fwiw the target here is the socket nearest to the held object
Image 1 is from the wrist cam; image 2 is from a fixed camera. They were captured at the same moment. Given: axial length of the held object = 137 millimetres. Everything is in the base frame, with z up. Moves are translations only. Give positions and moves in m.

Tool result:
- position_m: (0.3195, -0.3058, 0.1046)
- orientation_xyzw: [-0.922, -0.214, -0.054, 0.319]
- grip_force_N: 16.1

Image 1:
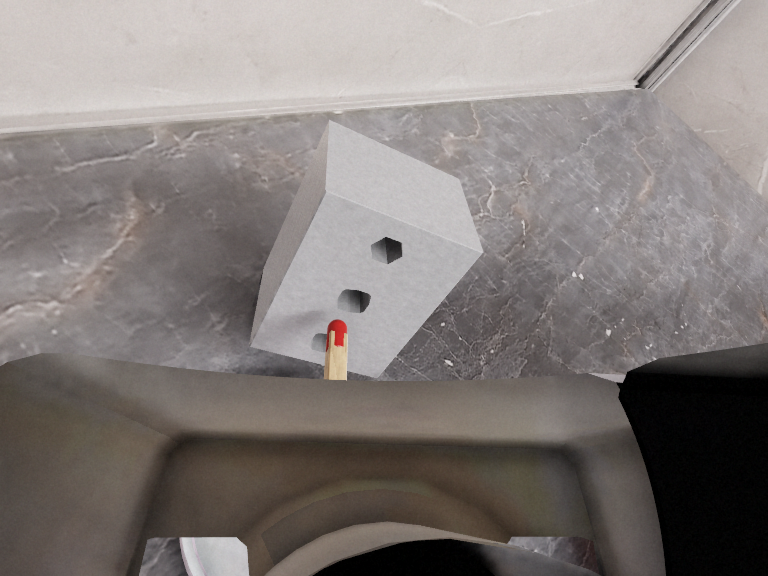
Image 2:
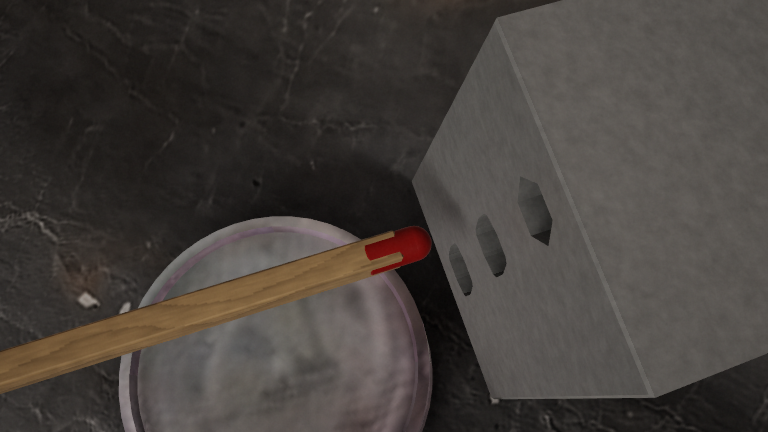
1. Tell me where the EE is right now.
(0.3195, -0.3058, 0.1046)
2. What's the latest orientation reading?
[-0.922, -0.214, -0.054, 0.319]
